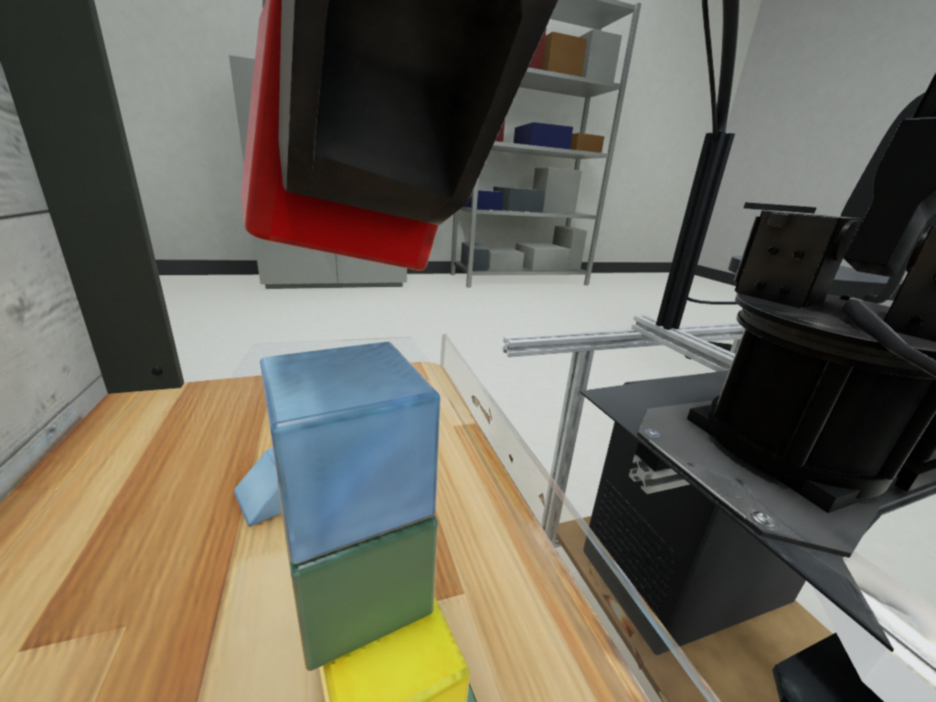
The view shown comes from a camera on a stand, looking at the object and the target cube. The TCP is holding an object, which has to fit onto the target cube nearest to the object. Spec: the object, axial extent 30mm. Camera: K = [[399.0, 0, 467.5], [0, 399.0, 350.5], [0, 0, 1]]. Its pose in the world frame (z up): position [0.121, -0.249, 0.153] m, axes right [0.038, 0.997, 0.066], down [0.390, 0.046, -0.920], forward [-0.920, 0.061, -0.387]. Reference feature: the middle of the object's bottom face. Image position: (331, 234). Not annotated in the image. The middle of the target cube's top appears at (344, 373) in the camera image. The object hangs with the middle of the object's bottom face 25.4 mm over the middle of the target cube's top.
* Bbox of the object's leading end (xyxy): [239, 198, 430, 274]
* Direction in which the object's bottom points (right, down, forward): [-0.31, 0.88, 0.36]
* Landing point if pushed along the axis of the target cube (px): (339, 359)

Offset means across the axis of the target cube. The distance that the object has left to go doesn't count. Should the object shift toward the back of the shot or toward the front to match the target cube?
Toward the front

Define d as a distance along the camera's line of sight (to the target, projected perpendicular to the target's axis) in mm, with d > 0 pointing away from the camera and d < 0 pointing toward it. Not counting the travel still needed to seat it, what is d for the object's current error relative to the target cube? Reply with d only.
7

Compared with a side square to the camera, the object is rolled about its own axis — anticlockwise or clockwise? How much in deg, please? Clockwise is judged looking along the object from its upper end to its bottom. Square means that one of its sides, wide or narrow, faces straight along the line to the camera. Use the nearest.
13° anticlockwise

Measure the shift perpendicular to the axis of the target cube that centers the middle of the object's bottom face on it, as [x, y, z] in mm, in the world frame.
[6.1, 2.6, 0.0]

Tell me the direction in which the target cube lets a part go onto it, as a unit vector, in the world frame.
[0.00, 0.00, -1.00]

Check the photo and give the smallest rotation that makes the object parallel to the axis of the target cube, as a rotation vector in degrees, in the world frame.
[14, 0, 0]
